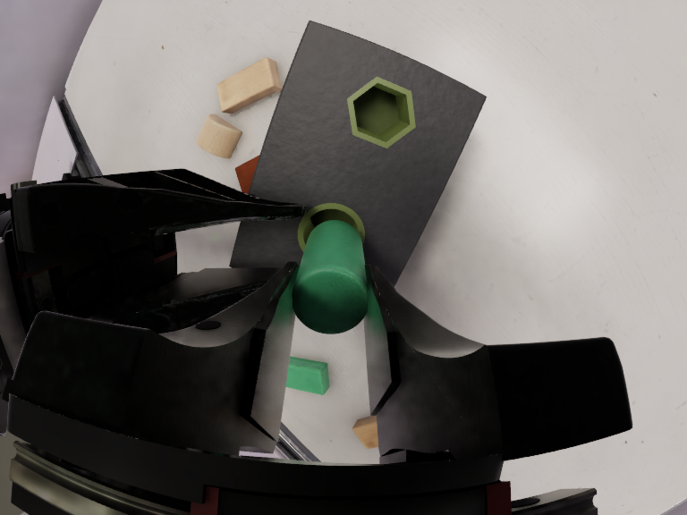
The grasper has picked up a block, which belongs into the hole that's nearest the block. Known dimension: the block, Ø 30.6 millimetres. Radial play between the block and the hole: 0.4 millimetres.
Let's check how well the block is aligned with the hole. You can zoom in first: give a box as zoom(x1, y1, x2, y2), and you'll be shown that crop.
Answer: zoom(250, 140, 450, 340)
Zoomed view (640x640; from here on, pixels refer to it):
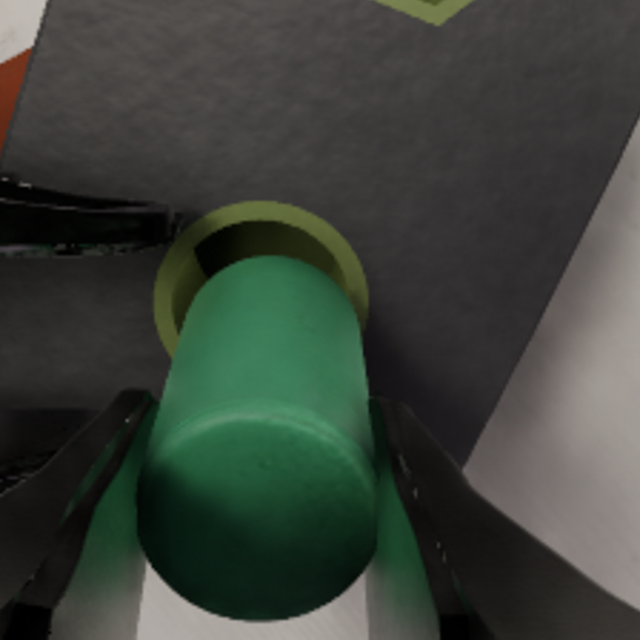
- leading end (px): (271, 339)
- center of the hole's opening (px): (260, 306)
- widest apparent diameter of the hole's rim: 178 px
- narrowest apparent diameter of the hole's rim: 166 px
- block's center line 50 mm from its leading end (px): (261, 476)
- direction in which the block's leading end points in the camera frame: [0.00, -0.38, 0.92]
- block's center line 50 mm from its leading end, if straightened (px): (261, 500)
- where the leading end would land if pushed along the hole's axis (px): (272, 326)
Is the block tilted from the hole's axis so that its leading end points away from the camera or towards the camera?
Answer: away
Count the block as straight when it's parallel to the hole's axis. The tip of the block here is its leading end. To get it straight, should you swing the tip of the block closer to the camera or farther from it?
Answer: closer
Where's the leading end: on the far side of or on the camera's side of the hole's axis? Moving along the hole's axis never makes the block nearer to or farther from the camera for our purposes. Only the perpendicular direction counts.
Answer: far side
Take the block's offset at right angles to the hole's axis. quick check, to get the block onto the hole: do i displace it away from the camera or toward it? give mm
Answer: toward the camera, 3.7 mm
